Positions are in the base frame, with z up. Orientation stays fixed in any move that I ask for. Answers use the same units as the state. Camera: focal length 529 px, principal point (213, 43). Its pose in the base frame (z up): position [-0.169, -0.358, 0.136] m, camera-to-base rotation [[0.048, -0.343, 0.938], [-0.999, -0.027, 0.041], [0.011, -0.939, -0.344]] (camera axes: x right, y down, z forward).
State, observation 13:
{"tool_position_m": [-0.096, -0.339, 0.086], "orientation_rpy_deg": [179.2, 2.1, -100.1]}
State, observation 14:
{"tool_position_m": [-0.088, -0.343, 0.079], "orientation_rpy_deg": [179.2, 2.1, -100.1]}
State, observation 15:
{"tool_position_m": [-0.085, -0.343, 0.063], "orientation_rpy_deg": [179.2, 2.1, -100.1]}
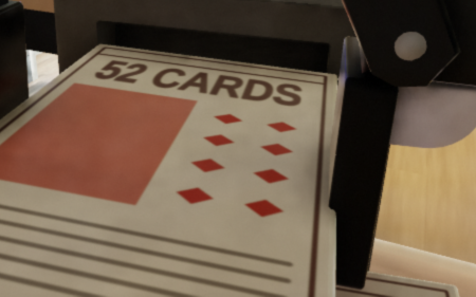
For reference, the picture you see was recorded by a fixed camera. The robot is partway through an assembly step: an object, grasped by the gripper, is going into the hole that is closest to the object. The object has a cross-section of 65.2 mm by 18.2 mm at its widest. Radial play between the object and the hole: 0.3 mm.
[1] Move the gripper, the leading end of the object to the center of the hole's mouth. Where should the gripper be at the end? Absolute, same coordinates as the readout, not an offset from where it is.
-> [-0.079, -0.342, 0.068]
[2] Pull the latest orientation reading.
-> [179.2, 2.1, -100.1]
